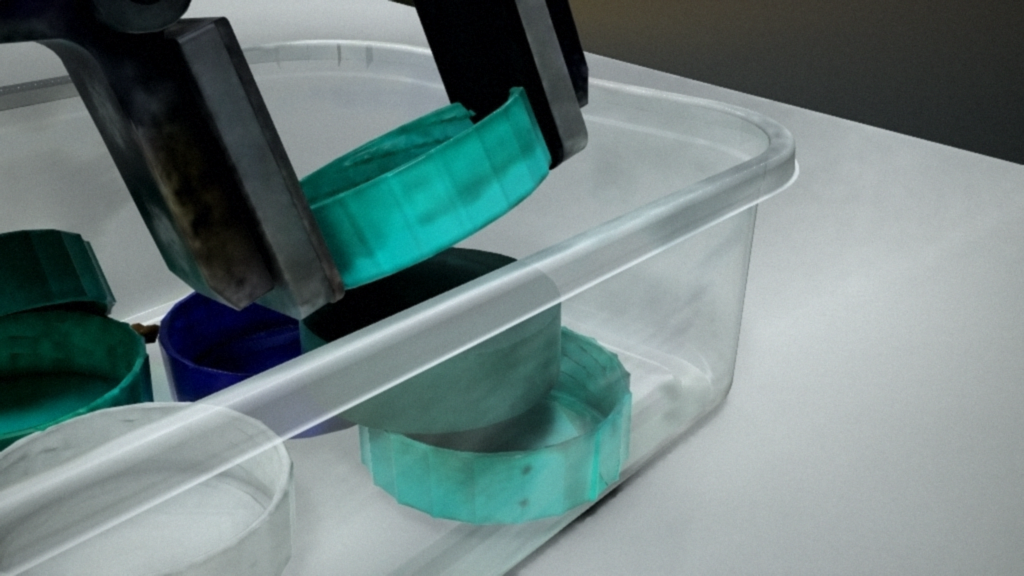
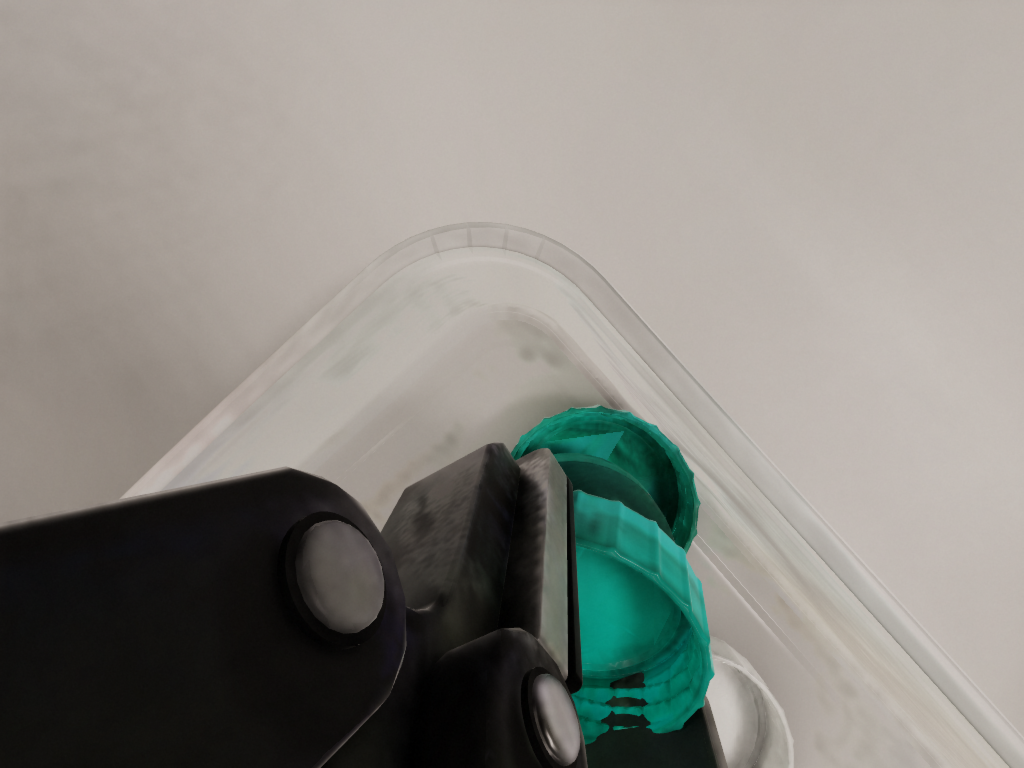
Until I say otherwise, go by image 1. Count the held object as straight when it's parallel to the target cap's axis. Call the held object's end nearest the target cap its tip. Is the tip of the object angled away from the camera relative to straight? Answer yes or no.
no
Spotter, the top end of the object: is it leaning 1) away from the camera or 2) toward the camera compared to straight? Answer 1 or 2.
1
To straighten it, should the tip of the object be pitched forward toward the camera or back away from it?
The tip should be pitched back away from the camera.
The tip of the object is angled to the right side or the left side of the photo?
It is angled to the right side.
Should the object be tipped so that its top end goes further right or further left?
right
